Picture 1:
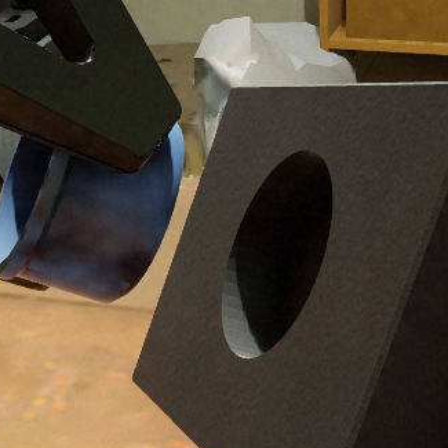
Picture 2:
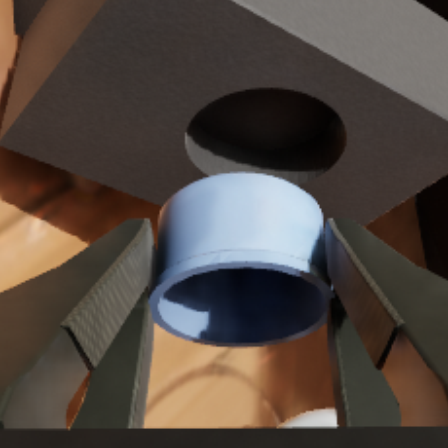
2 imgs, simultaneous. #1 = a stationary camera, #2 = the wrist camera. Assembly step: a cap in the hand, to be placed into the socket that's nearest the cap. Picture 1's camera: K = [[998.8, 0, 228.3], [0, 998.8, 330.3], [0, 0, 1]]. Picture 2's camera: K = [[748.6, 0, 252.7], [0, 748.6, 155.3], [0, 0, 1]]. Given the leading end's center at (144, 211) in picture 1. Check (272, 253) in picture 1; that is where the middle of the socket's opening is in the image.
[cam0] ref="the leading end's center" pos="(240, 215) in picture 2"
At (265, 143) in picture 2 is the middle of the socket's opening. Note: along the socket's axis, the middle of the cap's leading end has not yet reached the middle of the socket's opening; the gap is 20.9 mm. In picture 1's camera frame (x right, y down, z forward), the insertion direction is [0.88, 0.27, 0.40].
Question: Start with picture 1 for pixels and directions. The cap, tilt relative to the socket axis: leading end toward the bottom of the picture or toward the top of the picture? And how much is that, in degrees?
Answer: 1° down
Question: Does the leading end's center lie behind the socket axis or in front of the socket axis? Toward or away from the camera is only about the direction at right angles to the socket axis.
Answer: behind
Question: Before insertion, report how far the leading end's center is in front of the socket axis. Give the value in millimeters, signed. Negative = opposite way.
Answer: -6.5
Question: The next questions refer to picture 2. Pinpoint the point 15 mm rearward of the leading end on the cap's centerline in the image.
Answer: (241, 283)
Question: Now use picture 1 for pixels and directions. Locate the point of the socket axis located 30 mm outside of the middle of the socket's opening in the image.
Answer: (103, 194)
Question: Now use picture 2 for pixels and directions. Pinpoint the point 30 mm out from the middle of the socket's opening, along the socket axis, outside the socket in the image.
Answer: (269, 264)
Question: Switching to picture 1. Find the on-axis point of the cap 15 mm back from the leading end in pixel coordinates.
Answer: (57, 179)
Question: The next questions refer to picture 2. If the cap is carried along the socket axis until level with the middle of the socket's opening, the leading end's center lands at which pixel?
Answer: (240, 133)
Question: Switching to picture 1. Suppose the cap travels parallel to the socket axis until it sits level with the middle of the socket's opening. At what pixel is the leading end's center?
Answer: (256, 250)
